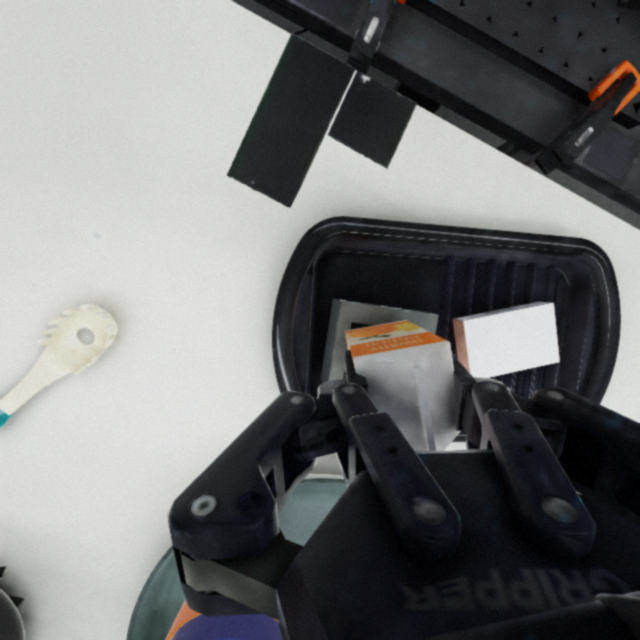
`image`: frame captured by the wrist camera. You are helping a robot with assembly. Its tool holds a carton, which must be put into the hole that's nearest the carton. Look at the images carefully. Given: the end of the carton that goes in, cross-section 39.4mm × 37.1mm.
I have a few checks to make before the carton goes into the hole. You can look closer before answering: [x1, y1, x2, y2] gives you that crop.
[270, 230, 560, 520]
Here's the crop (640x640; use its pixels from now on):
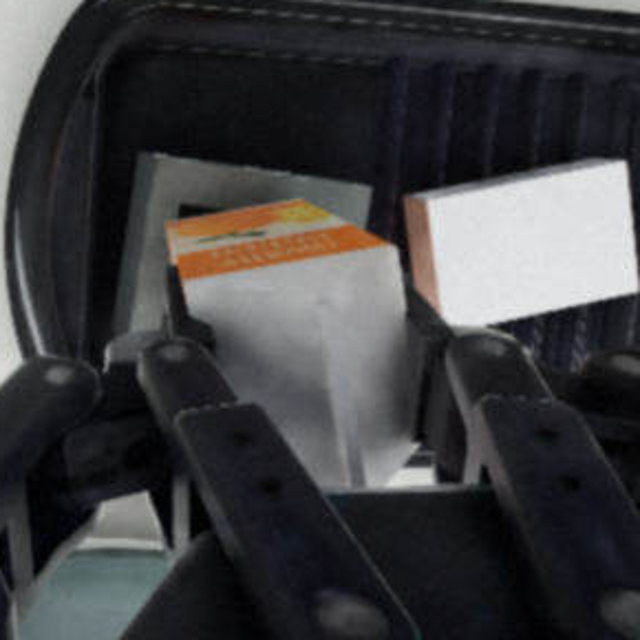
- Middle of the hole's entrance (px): [236, 275]
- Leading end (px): [243, 273]
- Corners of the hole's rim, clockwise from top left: [179, 203], [311, 221], [290, 345], [159, 330]
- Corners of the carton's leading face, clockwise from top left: [164, 222], [301, 197], [321, 323], [186, 346]
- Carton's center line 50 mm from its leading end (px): [276, 320]
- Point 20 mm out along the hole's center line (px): [256, 290]
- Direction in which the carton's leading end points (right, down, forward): [0.03, -0.11, 0.99]
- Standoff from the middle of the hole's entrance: 8 mm
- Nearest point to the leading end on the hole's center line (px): [244, 281]
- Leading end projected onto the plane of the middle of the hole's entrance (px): [235, 267]

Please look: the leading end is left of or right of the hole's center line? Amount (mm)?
0 mm

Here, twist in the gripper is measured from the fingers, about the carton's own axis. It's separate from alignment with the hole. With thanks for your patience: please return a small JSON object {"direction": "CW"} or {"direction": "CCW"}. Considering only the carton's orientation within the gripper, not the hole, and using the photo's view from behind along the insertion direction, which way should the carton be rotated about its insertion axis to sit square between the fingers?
{"direction": "CW"}

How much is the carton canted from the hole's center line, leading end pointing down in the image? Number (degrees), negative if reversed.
0

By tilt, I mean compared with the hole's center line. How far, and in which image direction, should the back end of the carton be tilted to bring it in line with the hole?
8° to the right

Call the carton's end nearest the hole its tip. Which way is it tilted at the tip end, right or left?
right

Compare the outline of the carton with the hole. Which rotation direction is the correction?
Clockwise

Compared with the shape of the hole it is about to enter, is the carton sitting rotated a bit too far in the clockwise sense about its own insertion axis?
No

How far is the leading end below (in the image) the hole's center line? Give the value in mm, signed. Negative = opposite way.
-2

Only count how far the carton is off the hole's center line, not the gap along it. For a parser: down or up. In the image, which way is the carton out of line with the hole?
up
